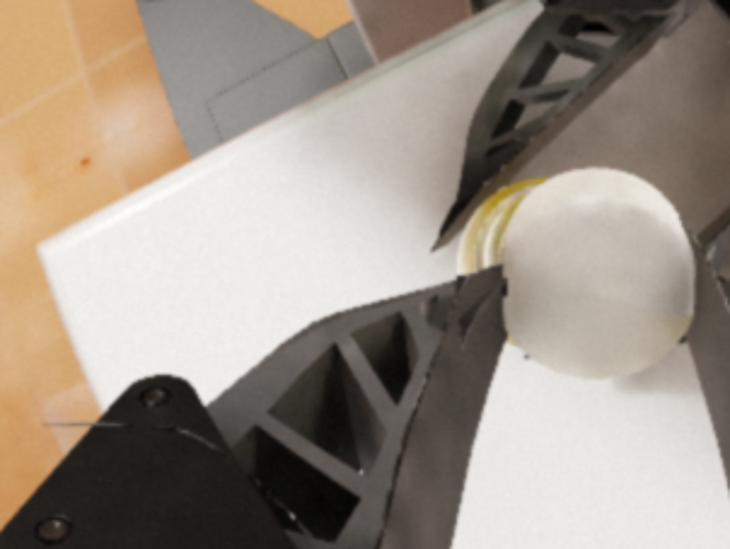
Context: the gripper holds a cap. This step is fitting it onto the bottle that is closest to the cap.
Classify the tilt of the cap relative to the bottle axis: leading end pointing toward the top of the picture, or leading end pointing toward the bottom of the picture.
Up
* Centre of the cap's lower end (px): (595, 256)
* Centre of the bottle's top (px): (561, 259)
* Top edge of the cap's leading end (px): (596, 167)
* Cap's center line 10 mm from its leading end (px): (596, 278)
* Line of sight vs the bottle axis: 5.4°
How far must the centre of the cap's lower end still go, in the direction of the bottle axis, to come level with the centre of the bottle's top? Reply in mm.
Hard to tell when looking along the axis: roughly 10 to 25 mm. A side view would help.
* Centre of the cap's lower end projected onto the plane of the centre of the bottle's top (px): (587, 259)
